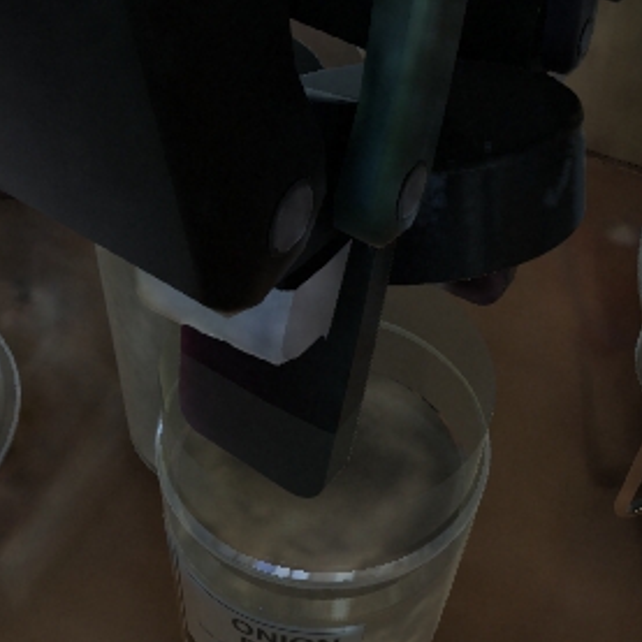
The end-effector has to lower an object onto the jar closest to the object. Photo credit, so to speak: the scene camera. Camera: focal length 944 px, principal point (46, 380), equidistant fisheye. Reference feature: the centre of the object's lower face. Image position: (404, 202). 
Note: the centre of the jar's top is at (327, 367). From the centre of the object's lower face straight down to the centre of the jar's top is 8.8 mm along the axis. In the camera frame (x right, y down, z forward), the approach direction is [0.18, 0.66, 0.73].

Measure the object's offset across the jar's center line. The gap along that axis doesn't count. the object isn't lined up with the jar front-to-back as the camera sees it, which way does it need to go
forward, toward the camera

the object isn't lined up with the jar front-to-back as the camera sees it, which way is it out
back, away from the camera

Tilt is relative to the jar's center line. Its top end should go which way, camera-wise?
Toward the camera.

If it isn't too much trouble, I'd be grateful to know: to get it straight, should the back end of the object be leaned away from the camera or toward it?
Toward

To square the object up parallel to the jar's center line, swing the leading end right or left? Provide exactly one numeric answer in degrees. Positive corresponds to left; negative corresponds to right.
8

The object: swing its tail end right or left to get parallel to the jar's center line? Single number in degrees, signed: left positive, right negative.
-8

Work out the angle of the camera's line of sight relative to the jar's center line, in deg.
42

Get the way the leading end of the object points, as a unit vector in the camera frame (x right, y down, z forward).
[0.23, 0.84, 0.49]

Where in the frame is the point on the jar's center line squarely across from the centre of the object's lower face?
(330, 312)

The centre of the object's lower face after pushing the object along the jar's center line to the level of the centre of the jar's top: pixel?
(399, 257)
